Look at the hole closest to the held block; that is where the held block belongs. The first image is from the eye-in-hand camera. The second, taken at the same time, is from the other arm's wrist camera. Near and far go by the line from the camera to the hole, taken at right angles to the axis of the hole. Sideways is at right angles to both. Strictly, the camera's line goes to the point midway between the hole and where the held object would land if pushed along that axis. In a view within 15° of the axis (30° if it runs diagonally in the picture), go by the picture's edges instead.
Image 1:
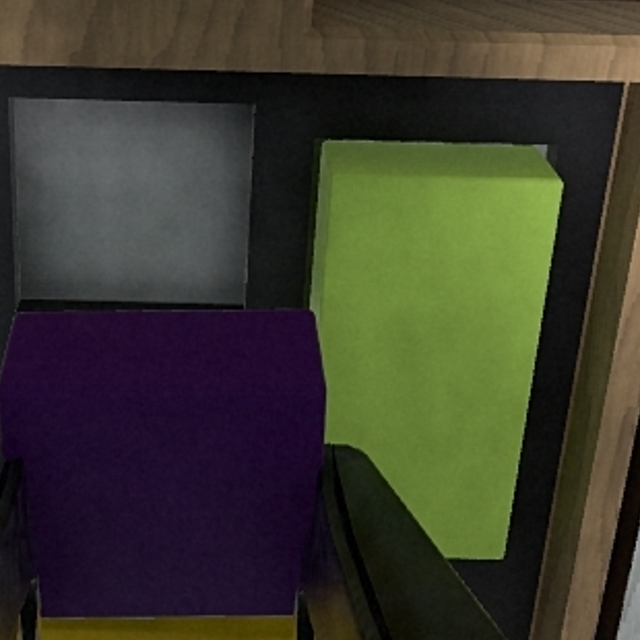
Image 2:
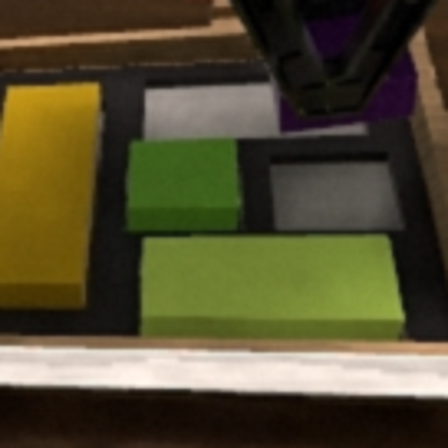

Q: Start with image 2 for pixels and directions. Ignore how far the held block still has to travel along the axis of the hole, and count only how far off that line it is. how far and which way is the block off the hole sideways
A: 3.6 mm left
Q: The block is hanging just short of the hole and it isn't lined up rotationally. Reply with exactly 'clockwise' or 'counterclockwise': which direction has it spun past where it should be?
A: counterclockwise
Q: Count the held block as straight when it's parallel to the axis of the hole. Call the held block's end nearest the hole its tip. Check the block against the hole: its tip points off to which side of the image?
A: Right
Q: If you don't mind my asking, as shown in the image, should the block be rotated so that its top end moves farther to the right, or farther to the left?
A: Its top end should move 6° farther to the right.
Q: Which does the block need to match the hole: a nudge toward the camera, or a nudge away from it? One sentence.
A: It needs a nudge away from the camera.
